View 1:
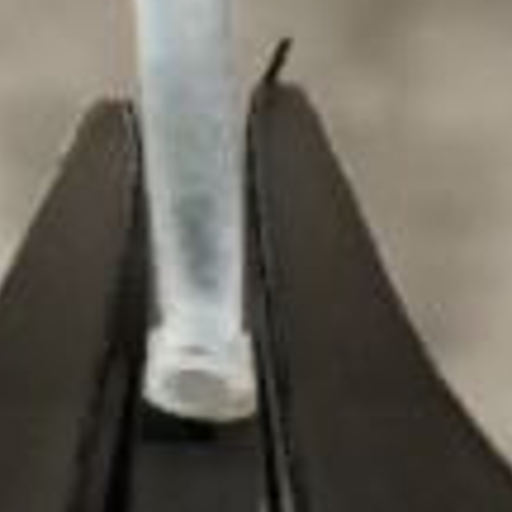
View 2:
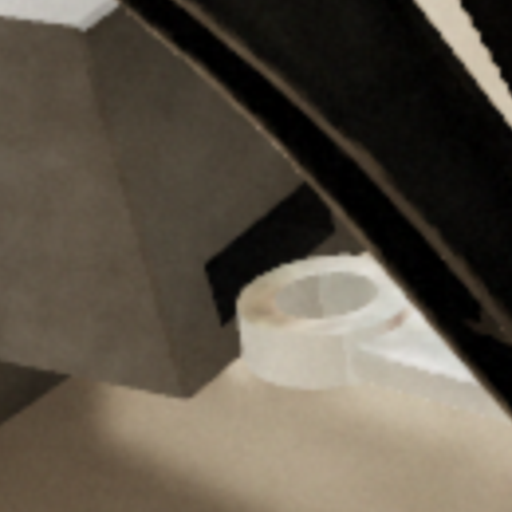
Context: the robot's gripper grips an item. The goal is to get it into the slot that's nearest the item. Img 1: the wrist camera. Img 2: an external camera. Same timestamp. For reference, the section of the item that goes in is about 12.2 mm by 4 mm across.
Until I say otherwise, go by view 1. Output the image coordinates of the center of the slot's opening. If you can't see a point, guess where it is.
[147, 421]
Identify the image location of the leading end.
[204, 403]
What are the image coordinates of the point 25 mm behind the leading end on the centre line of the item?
[196, 261]
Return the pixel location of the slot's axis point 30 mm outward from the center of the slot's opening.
[116, 268]
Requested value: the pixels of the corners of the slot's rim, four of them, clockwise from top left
[83, 397], [216, 401], [214, 443], [77, 439]
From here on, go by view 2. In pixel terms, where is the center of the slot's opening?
[271, 247]
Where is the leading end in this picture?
[261, 302]
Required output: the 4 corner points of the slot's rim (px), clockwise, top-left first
[203, 264], [319, 169], [336, 231], [221, 327]
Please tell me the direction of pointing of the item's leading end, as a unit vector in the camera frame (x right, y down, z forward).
[-0.71, -0.20, 0.68]
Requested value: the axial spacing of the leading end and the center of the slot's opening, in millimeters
3.7
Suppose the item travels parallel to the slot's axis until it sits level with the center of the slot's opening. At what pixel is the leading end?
[221, 294]
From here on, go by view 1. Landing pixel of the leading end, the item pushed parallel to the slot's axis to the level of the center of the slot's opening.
[206, 418]
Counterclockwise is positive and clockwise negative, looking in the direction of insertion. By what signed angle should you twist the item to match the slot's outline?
+7°
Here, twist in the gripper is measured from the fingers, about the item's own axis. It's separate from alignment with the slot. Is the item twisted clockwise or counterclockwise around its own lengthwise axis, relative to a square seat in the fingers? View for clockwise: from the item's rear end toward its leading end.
Clockwise
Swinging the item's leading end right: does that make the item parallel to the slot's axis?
Yes
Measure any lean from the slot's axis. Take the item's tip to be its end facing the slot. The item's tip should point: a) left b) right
b
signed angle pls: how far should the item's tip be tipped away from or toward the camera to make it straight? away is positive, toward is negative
+3°
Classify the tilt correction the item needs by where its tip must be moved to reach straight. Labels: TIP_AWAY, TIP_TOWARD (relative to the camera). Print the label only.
TIP_AWAY
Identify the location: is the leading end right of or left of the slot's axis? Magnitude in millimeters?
5.8 mm right
